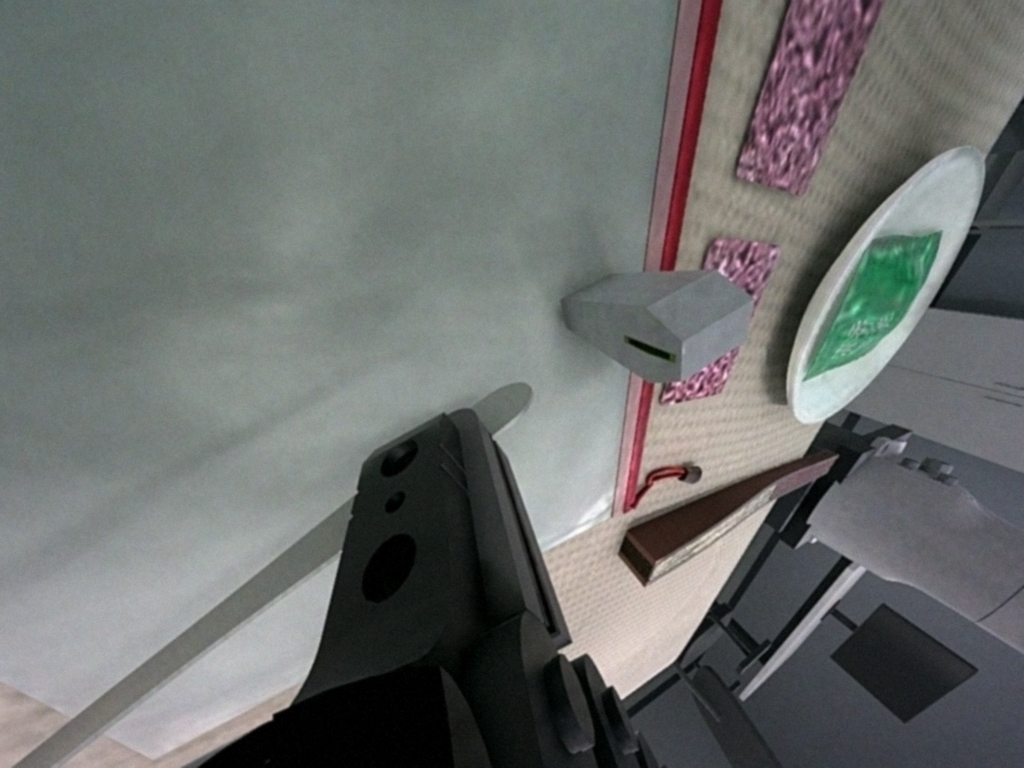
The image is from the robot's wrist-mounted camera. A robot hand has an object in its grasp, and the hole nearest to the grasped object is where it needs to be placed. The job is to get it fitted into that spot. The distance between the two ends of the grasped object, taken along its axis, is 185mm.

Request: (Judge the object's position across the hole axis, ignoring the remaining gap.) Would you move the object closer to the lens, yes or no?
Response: No
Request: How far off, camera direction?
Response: 5.2 mm too close to the camera.
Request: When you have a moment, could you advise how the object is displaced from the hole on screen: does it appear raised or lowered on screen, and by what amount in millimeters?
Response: Raised, 6.5 mm
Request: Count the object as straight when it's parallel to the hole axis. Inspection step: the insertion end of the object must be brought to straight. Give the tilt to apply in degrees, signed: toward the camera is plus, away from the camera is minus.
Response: -3.1°
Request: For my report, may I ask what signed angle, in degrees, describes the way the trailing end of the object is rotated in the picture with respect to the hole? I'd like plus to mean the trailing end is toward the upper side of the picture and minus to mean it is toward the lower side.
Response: -7.7°
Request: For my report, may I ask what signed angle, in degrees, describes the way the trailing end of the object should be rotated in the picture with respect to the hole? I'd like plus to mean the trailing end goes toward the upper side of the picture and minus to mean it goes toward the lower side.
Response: +7.7°
